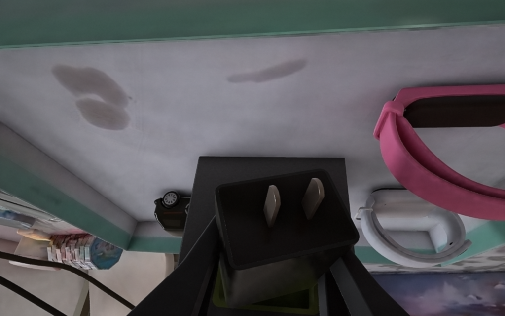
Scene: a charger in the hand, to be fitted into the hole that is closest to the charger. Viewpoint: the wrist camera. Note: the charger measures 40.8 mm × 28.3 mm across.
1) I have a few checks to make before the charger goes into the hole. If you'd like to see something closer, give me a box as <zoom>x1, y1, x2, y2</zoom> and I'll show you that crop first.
<zoom>170, 96, 390, 316</zoom>
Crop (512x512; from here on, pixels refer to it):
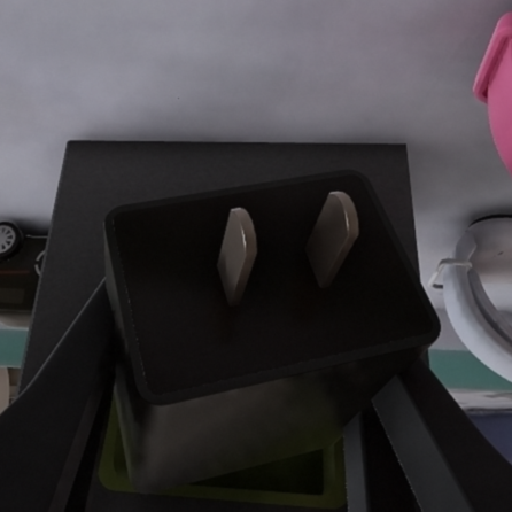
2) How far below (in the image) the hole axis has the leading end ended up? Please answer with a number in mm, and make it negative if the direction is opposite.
-0.4
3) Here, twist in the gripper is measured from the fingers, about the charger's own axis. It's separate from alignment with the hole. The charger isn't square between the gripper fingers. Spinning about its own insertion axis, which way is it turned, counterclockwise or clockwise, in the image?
counterclockwise
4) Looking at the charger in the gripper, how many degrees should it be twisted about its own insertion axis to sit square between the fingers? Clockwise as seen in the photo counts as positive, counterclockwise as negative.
19°
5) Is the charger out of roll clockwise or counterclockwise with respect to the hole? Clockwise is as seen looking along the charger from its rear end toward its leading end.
counterclockwise
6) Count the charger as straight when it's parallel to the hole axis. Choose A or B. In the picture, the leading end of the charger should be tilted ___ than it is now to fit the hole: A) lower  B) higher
B
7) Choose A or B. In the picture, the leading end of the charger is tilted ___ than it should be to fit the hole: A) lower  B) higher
A
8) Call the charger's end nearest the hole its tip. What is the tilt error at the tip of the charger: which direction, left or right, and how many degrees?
Left, 11°
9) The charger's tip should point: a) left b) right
b
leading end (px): (220, 393)
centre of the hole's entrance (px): (225, 402)
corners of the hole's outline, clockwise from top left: (130, 321), (330, 331), (335, 496), (110, 478)
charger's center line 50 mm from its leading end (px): (265, 276)
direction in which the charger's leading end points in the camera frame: [-0.09, 0.62, 0.78]
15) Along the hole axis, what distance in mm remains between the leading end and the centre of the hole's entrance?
Can't tell exactly when looking along the axis: roughly 0 to 15 mm. A side view would help.
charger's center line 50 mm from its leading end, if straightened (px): (197, 320)
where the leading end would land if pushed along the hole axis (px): (223, 400)
